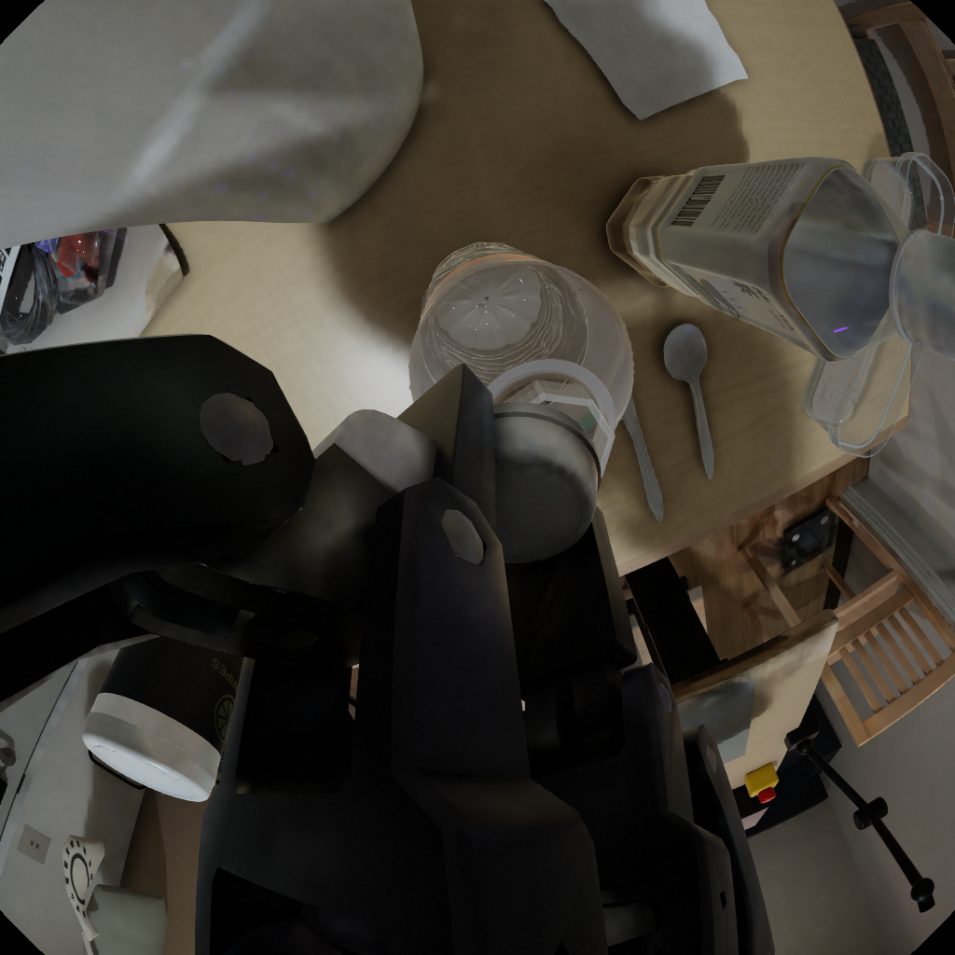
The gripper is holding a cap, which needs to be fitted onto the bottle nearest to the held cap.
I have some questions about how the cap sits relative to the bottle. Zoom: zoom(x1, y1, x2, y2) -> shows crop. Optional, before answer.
zoom(360, 260, 690, 590)
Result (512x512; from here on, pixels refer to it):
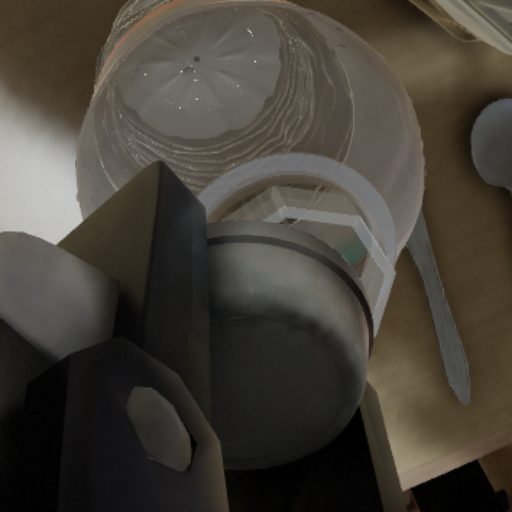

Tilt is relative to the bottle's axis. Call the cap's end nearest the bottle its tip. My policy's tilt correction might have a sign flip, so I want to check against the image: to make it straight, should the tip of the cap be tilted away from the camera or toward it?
The tip should be tilted away from the camera.

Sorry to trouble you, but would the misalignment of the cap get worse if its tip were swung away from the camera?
No

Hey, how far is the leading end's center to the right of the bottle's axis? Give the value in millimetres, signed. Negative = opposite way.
-8.0

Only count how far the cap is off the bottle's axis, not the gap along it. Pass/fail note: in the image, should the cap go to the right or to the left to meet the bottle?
To the right

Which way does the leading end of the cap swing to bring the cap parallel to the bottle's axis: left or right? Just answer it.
Left
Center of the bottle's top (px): (301, 296)
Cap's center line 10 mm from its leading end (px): (241, 387)
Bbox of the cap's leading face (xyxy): [115, 219, 370, 415]
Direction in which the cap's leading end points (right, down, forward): [0.08, -0.64, 0.76]
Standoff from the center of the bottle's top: 5.1 mm
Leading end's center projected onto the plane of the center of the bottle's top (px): (237, 306)
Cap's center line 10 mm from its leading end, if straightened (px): (254, 377)
